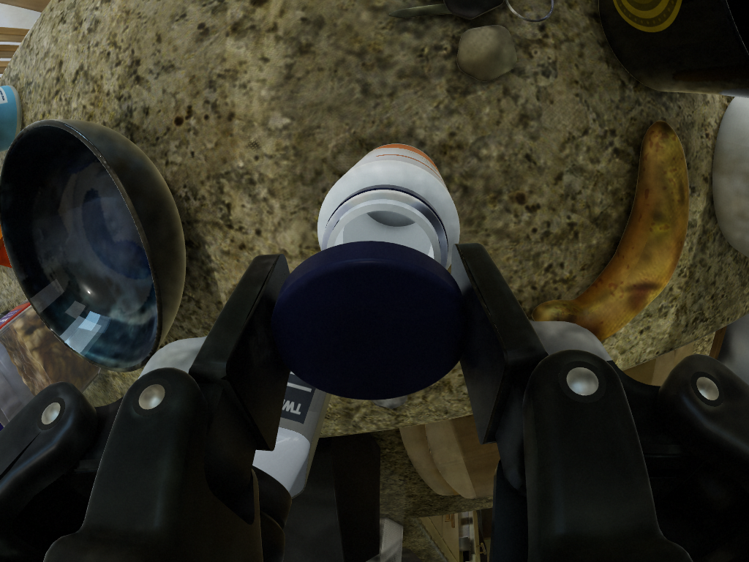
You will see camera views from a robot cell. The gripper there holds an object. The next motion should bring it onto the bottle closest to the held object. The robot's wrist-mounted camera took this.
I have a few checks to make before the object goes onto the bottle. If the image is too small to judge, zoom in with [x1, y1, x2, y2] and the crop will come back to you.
[130, 150, 490, 510]
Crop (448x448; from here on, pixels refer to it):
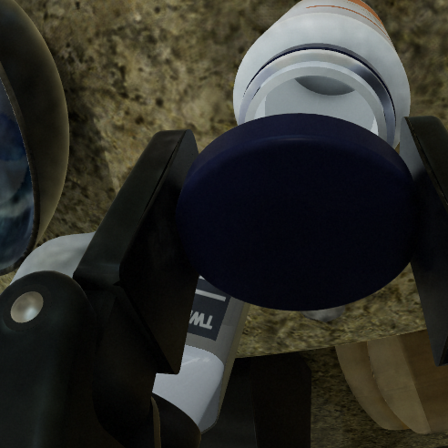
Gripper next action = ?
Swing the object's rear end 7 deg to the left and 8 deg toward the viewer, pivoting on its leading end. Then push it straight on.
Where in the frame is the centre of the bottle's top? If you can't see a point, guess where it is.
[314, 136]
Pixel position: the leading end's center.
[299, 215]
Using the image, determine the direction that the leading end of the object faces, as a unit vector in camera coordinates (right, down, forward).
[-0.01, -0.60, 0.80]
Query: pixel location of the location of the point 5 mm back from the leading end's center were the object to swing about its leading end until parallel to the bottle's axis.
[295, 233]
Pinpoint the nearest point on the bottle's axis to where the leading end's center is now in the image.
[299, 215]
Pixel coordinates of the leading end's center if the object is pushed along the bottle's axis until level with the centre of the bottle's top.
[314, 136]
